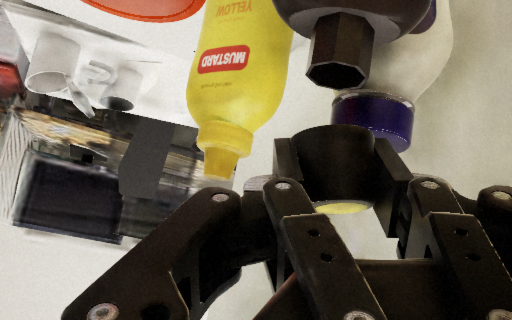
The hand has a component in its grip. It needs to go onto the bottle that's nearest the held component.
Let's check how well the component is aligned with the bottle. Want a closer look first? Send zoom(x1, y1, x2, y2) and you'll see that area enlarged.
zoom(180, 0, 460, 280)
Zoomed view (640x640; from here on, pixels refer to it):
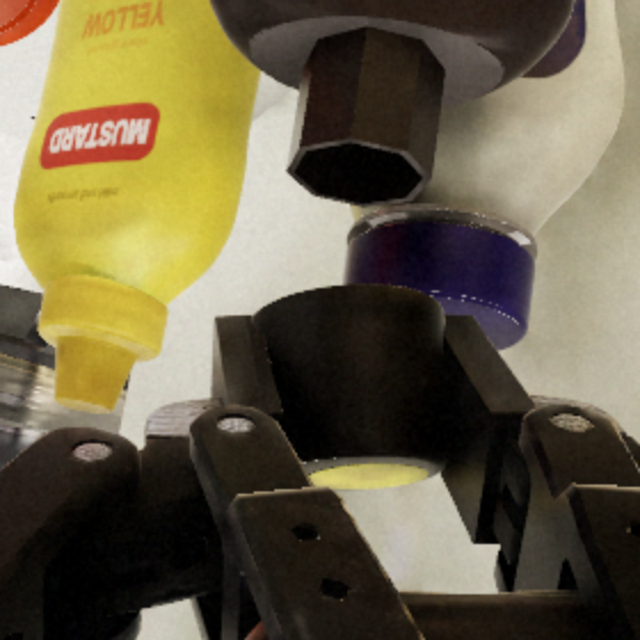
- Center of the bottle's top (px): x=357, y=175
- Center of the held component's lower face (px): x=344, y=320
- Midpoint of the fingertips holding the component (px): x=338, y=369
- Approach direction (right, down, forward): [0.18, -0.95, 0.26]
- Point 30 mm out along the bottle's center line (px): x=334, y=329
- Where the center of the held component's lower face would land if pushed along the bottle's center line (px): x=368, y=154

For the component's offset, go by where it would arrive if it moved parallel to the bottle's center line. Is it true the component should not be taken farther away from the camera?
No

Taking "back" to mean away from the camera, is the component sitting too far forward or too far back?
too far forward

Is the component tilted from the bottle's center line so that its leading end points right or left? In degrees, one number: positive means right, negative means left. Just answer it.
-11

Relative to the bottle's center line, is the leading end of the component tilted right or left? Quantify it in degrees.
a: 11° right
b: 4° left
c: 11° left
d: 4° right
c
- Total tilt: 11°
